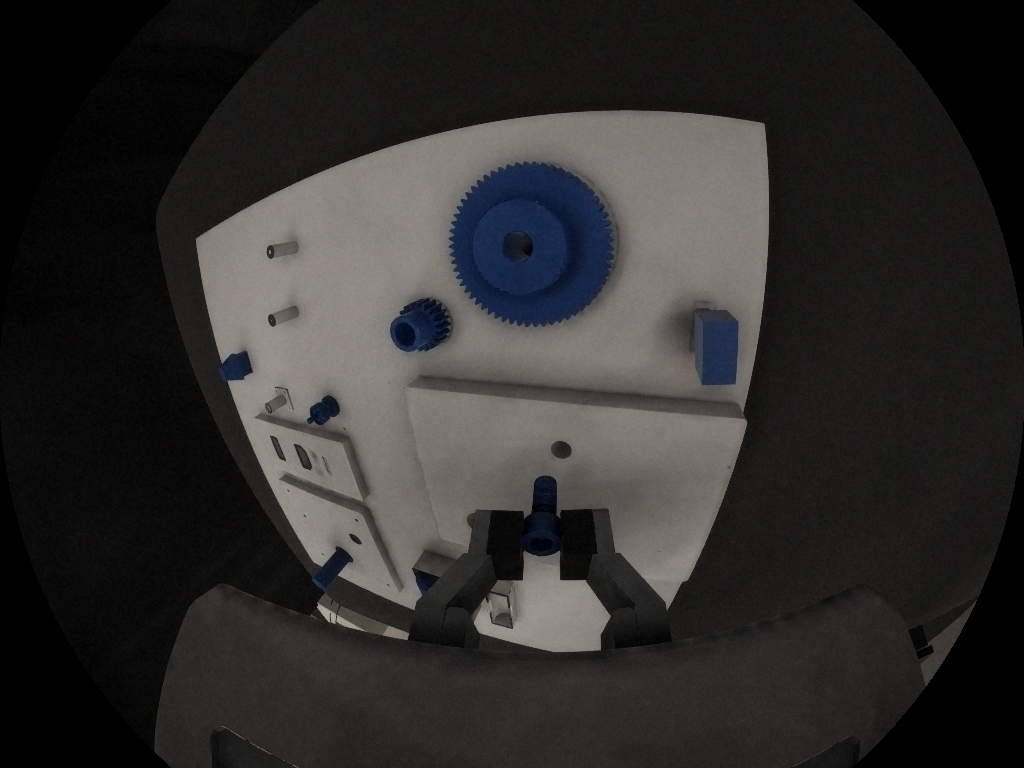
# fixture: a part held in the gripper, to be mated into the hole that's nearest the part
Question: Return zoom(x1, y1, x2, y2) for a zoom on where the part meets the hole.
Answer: zoom(460, 400, 610, 550)
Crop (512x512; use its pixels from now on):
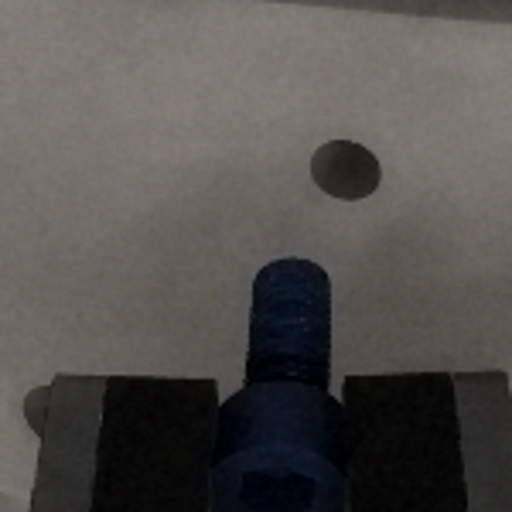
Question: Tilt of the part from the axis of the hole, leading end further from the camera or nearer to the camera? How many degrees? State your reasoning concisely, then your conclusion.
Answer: If it were straight, the part would be seen about 43° from end-on
It's seen about 41° from end-on
Its tail end leans 43 - 41 = 2° nearer to the camera, so its leading end points further from the camera
=> 2° further
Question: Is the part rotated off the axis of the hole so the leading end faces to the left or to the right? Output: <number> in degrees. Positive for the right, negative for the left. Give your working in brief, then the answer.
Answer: Leading end at (291, 282)
20 mm back along its center line: (282, 421)
If it were straight, that would be at (238, 415)
The difference has a component of 42.5 px to the right
At about 10.69 px/mm, that's 42.5 / 10.69 = 4.0 mm
Its tail end leans asin(4.0 / 20) = 12° that way, so its leading end points to the left
=> -12
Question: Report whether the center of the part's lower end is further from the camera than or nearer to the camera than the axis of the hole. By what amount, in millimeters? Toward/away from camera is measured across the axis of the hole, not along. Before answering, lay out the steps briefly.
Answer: Leading end at (291, 282), hole at (345, 171)
Gap along the axis ≈ 25.8 mm
Pushed straight in, it lands at (342, 150)
Its miss has a component of 18.9 px nearer to the camera
Scale that way ≈ 6.52 px/mm
Offset = 18.9 / 6.52 = 2.9 mm
=> 2.9 mm nearer
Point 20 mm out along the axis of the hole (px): (307, 271)
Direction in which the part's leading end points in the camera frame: [0.12, -0.42, 0.90]
